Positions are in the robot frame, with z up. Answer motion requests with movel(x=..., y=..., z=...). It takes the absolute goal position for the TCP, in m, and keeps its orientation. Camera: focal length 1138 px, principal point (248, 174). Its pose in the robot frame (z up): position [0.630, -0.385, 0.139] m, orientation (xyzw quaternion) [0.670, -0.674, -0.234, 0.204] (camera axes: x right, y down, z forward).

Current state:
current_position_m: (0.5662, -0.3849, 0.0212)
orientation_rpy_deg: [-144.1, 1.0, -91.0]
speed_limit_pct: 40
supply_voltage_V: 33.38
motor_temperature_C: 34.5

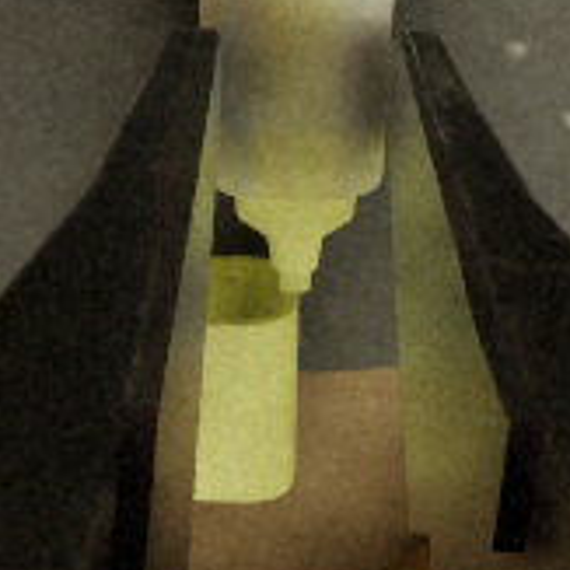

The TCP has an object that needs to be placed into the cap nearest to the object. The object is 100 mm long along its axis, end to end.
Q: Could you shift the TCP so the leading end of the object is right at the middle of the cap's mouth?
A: movel(x=0.5644, y=-0.3737, z=0.0194)
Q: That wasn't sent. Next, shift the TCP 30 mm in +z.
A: movel(x=0.5662, y=-0.3849, z=0.0512)
